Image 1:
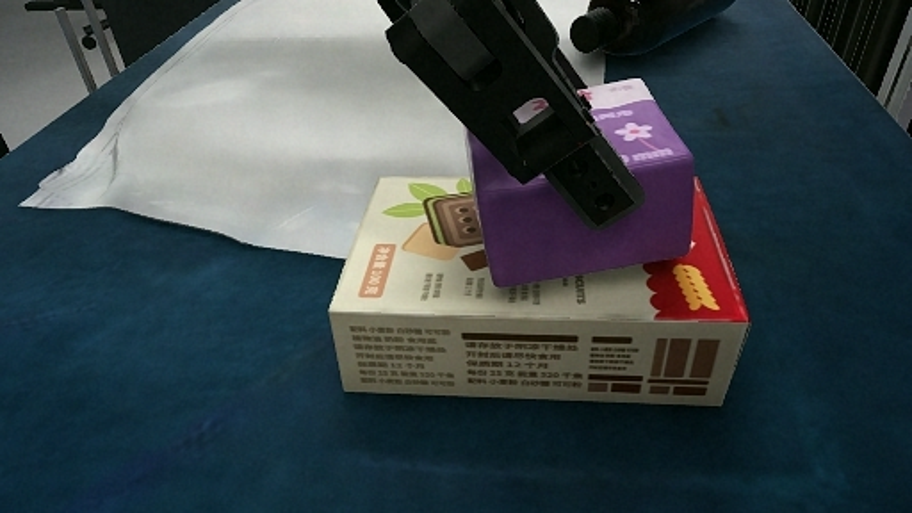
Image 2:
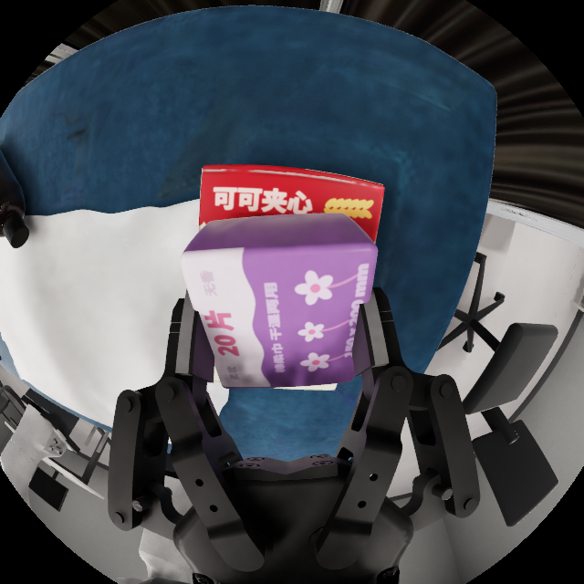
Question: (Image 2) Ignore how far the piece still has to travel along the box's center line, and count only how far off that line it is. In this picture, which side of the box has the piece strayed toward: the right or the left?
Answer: It has strayed toward the left.
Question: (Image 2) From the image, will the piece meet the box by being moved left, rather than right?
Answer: No
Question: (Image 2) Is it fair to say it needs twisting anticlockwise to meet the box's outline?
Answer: No
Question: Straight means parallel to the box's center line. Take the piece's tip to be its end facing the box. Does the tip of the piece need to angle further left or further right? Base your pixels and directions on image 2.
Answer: Further right
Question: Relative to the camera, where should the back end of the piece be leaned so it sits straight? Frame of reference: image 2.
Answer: Toward the camera
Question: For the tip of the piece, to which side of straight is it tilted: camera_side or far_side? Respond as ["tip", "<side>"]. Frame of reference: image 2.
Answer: ["tip", "camera_side"]
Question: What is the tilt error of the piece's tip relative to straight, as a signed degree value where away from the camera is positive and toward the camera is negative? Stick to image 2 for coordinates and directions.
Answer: -7°
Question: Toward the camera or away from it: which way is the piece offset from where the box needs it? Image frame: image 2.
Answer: Toward
